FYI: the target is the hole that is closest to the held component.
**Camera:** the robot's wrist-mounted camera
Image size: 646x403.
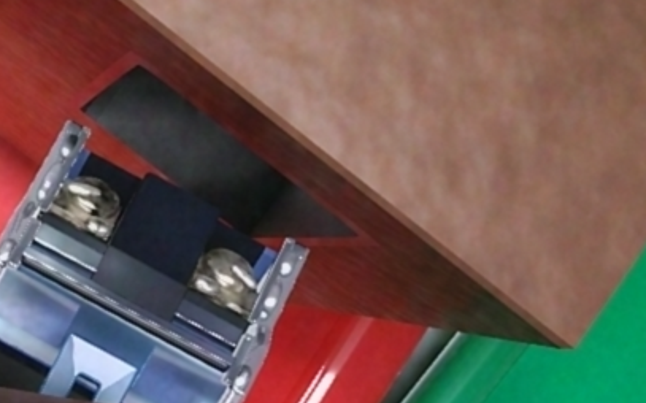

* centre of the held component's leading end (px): (162, 218)
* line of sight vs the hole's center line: 77.7 deg
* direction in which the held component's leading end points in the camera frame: [0.46, -0.86, 0.20]
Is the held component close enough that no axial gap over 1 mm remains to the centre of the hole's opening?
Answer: no
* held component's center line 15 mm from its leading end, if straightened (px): (86, 323)
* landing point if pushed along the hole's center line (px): (205, 157)
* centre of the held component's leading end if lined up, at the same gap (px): (160, 223)
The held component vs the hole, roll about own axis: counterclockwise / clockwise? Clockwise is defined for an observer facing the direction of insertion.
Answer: counterclockwise
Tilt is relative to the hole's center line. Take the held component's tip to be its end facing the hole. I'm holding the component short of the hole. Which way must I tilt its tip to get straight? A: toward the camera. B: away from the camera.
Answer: A
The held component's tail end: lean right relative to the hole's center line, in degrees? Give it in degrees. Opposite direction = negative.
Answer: 7.7
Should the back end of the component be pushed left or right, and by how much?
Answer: Left, 7.7°
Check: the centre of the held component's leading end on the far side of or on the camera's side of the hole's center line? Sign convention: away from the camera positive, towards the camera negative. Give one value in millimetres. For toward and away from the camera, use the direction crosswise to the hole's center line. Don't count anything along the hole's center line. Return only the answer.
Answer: -4.1
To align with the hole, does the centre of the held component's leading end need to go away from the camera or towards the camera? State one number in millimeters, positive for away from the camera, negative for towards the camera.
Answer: 4.1
